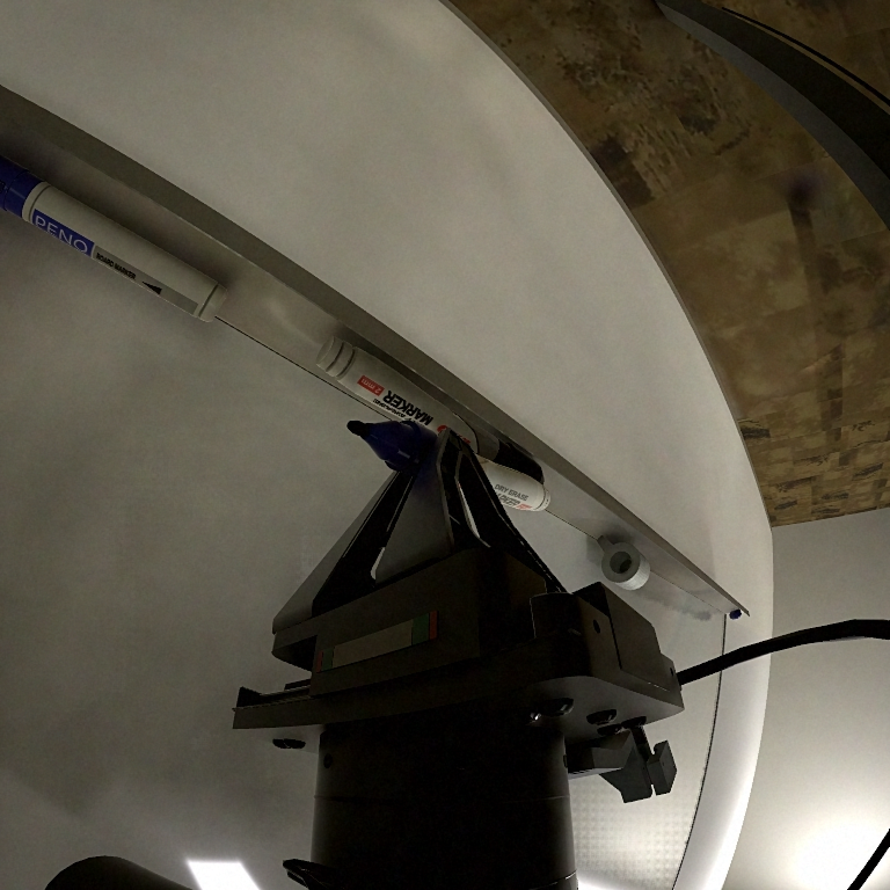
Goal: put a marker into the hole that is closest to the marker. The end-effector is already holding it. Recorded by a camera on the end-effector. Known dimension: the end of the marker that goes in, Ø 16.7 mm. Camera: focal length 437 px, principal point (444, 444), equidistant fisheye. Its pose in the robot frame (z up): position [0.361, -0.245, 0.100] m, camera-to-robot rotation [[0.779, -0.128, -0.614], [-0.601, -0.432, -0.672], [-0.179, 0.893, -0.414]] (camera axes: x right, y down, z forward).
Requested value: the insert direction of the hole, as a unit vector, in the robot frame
[0.00, -1.00, 0.00]

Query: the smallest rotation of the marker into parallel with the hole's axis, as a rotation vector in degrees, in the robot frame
[-10, 0, 1]

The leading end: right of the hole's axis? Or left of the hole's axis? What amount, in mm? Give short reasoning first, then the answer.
Leading end at (539, 498), hole at (620, 562)
Gap along the axis ≈ 156.3 mm
Pushed straight in, it lands at (620, 562)
Its miss has a component of 0.1 px right
Scale that way ≈ 1.18 px/mm
Offset = 0.1 / 1.18 = 0.1 mm
So: Right, 0.1 mm

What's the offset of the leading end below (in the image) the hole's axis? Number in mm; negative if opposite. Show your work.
Leading end at (539, 498), hole at (620, 562)
Gap along the axis ≈ 156.3 mm
Pushed straight in, it lands at (620, 562)
Its miss has a component of 0.1 px down in the image
Scale that way ≈ 1.17 px/mm
Offset = 0.1 / 1.17 = 0.1 mm
So: 0.1

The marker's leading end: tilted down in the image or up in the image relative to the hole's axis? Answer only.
Up

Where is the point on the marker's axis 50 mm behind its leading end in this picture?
(488, 478)

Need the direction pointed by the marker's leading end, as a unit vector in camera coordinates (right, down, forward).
[0.61, 0.27, 0.75]

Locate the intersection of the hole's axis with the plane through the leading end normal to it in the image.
(539, 498)
